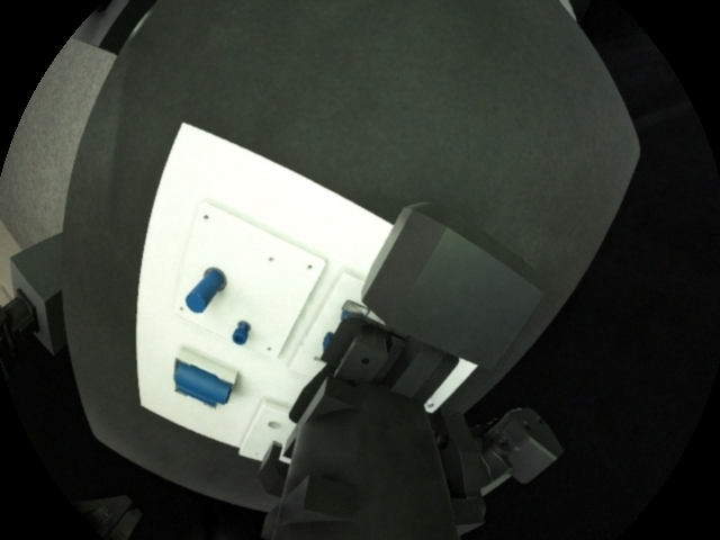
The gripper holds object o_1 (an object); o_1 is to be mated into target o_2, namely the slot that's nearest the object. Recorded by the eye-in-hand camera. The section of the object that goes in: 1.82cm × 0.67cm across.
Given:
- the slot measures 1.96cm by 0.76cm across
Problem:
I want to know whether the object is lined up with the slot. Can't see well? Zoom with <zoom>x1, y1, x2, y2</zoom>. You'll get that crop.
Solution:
<zoom>300, 260, 420, 380</zoom>
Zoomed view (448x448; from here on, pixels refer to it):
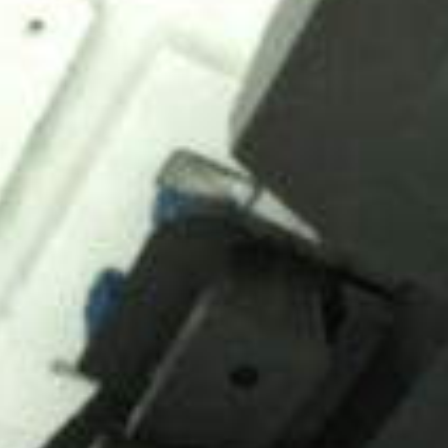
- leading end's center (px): (193, 206)
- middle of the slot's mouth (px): (209, 185)
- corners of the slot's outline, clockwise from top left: (179, 156), (254, 188), (238, 213), (163, 182)
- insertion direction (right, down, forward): [-0.14, -0.38, 0.92]
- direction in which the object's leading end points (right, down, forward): [-0.27, -0.38, 0.88]
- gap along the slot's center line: 9 mm
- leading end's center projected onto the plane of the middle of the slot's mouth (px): (189, 186)

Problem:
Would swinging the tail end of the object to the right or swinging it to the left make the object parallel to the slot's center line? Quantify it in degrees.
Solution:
left, 7.7 degrees

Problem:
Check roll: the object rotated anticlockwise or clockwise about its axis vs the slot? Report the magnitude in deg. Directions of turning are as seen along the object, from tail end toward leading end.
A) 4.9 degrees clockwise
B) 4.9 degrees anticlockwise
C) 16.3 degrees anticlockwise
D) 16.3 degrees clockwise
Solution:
C
